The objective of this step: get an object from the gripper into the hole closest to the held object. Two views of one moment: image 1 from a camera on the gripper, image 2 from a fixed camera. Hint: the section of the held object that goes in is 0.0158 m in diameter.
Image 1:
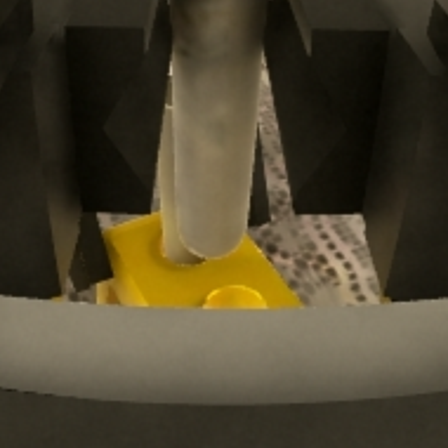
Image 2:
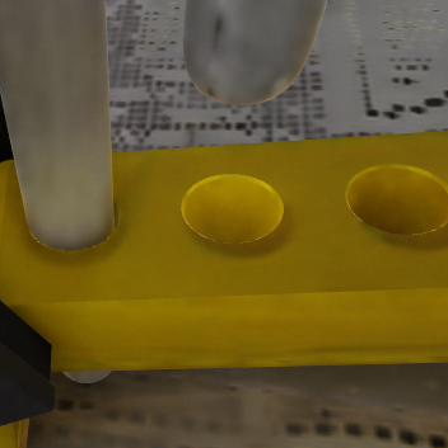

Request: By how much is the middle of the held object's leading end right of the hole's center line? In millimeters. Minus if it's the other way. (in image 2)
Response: -1.9
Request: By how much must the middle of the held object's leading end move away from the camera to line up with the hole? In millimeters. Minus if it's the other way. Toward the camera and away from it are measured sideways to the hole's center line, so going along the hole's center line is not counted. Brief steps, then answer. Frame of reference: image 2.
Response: Image 2: lower end at (237, 81), hole at (231, 207)
Image 1: lower end at (211, 240), hole at (235, 310)
Let g be the gap along the axis, d the offset away from image 2's camera, and s the offset to the right in image 2
s ≈ -1.9 mm
In image 2 it looks 16.1 mm out along the axis: 0.74 g + 0.68 d + 0.01 s = 16.1
In image 1 it looks -6.6 mm across the axis (right is positive): 0.94 d + 0.35 s = -6.6
Solving: g = 27.6 mm, d = -6.3 mm
Final answer: 6.3
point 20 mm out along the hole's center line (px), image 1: (238, 261)
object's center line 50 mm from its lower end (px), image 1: (217, 63)
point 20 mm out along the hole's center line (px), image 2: (248, 104)
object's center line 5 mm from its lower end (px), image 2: (245, 45)
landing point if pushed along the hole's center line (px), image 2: (215, 232)
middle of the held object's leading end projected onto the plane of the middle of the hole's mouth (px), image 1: (209, 309)
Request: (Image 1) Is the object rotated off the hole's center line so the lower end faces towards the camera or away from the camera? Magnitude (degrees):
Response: away, 3°
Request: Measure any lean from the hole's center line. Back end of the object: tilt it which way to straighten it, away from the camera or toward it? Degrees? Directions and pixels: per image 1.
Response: Away from the camera, 3°
